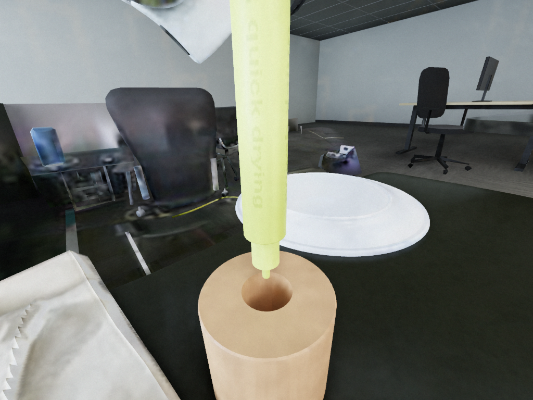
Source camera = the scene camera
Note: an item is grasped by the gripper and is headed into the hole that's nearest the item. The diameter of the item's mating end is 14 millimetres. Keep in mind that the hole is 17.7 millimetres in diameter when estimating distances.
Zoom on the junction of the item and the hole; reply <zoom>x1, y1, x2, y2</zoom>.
<zoom>160, 130, 390, 360</zoom>
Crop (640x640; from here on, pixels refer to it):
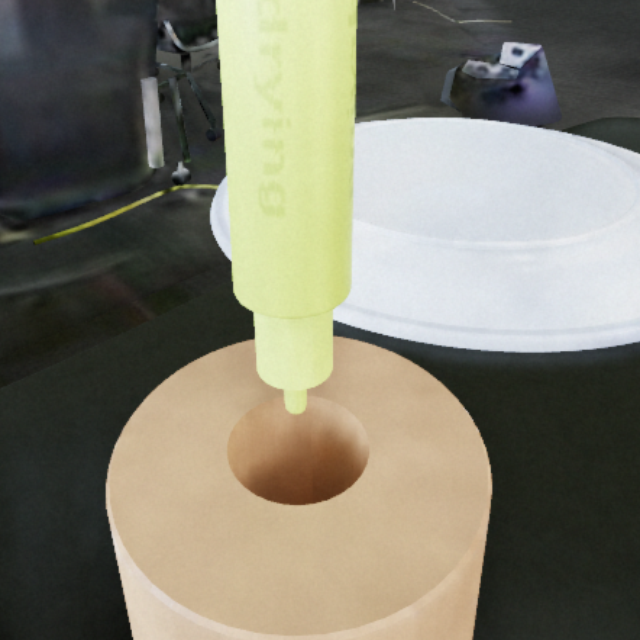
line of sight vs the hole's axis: 45°
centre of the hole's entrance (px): [298, 444]

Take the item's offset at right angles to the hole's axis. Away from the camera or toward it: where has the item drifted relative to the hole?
Away from it

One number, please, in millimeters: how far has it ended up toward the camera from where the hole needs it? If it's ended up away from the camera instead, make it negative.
-3.9 mm
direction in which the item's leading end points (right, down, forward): [0.02, 0.93, 0.37]

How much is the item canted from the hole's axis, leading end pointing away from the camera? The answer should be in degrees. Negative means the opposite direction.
-2

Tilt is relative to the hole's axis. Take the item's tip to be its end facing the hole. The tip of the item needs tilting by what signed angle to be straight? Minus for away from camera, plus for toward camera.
-2°
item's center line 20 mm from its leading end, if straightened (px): [291, 277]
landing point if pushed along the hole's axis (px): [296, 421]
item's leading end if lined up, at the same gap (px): [297, 434]
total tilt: 2°
